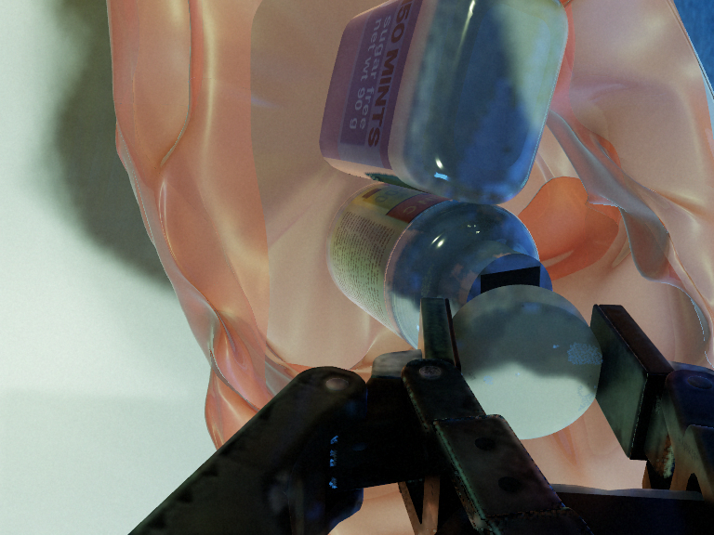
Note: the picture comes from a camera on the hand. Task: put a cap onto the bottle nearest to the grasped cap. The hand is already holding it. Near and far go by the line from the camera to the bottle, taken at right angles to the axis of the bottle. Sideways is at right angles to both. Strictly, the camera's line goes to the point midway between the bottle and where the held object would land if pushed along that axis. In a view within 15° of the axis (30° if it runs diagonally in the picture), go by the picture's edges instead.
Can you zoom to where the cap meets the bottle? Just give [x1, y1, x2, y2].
[290, 130, 600, 440]
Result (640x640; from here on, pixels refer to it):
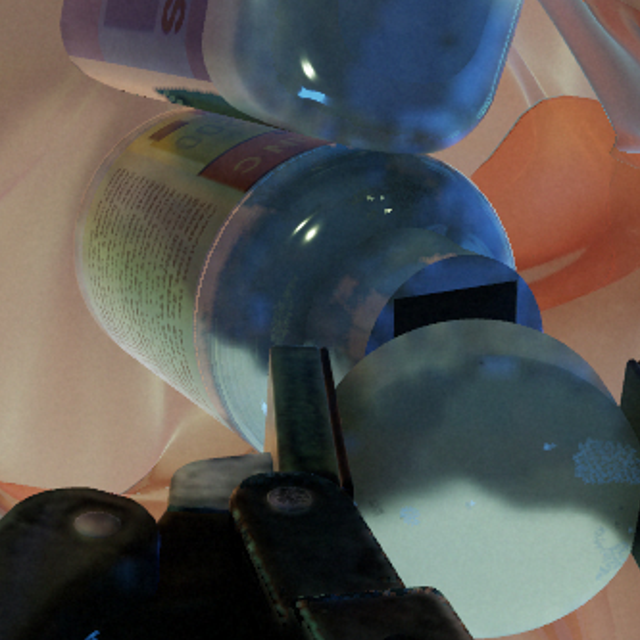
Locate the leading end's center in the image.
(465, 460)
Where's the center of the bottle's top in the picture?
(455, 359)
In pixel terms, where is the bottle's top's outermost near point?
(376, 316)
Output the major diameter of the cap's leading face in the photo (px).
314
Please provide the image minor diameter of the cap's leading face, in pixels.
268
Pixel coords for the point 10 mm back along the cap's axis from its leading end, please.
(479, 500)
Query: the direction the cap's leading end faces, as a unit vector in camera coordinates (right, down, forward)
[0.06, -0.36, 0.93]
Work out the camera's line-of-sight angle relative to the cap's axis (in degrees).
30
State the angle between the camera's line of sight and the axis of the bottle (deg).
39
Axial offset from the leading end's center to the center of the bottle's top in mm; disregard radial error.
20.8 mm
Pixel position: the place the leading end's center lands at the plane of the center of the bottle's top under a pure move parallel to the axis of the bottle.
(378, 409)
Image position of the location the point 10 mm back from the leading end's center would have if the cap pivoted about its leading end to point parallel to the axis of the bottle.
(514, 488)
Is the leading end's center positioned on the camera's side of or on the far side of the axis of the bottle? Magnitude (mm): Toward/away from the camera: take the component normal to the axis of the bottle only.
7.9 mm to the camera's side
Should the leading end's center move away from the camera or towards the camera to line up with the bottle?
away
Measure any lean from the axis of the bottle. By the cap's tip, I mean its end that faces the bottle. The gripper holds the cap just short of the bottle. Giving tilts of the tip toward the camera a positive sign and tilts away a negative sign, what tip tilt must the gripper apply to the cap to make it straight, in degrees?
+19°
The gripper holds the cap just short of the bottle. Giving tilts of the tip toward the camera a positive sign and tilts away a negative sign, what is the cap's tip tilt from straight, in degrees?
-19°
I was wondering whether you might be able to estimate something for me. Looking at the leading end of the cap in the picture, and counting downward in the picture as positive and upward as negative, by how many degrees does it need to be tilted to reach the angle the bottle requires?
+19°
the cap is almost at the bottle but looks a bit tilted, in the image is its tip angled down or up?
its tip is angled up.
